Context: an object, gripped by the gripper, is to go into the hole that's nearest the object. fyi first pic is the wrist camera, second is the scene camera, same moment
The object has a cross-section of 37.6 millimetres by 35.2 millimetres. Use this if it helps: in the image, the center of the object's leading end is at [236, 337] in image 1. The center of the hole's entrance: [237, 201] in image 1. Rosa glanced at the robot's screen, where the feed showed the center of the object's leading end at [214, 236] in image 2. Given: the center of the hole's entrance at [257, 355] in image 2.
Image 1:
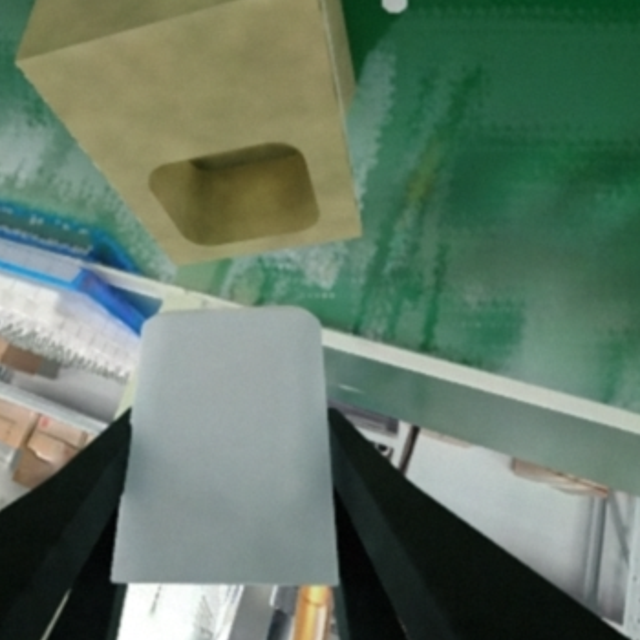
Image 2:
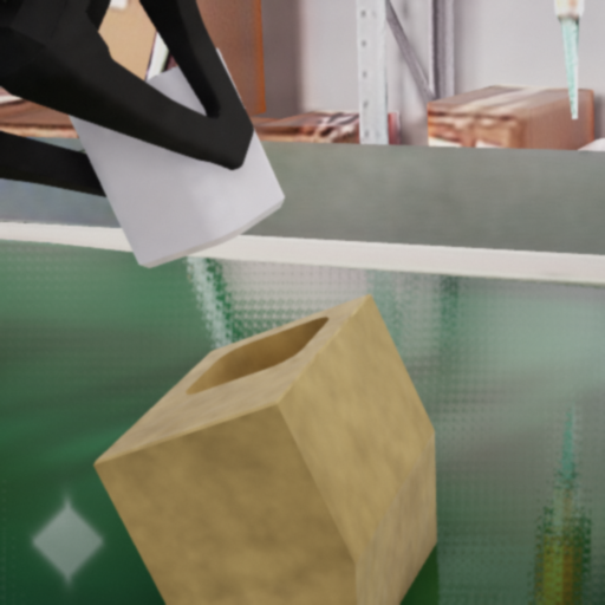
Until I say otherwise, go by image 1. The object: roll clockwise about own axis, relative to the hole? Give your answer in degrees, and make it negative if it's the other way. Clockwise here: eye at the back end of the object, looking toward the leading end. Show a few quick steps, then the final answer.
Across its leading end, its midline runs from [158, 340] to [317, 334]
Matched to the hole, that would run from [162, 345] to [316, 329]
So it's rolled about 9° clockwise
So: 9
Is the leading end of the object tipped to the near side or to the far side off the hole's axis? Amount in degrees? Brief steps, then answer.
Leading end at [236, 337]
30 mm back along its center line: [234, 479]
If it were straight, that would be at [237, 478]
The difference has a component of 0.3 px to the far side
At about 0.86 px/mm, that's 0.3 / 0.86 = 0.3 mm
Its back end leans asin(0.3 / 30) = 1° that way, so its leading end points to the near side
So: Near side, 1 degree
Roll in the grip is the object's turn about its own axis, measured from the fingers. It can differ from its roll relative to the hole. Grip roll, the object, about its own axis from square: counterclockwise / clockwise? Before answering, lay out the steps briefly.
Across its leading end, its midline runs from [158, 340] to [317, 334]
Square in the fingers, that would run from [156, 336] to [316, 338]
So it's rolled about 8° counterclockwise
So: Counterclockwise
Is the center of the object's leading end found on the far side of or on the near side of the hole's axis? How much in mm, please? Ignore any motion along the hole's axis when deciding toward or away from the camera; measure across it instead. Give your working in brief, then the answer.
Image 1: leading end at [236, 337], hole at [237, 201]
Image 2: leading end at [214, 236], hole at [257, 355]
Let g be the gap along the axis, d the offset away from image 1's camera, and s the offset to the right in image 1
s ≈ -0.3 mm
In image 1 it looks 31.0 mm out along the axis: 0.79 g + 0.61 d = 31.0
In image 2 it looks 3.8 mm across the axis (right is positive): 0.72 d - 0.69 s = 3.8
Solving: g = 35.4 mm, d = 5.0 mm
So: Far side, 5.0 mm
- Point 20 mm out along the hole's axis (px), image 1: [237, 268]
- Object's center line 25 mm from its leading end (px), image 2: [177, 155]
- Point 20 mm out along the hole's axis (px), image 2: [227, 292]
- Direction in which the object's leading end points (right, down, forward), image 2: [0.40, 0.90, 0.19]
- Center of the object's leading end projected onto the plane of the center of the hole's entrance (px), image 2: [268, 347]
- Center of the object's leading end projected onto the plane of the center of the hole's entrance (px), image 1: [236, 212]
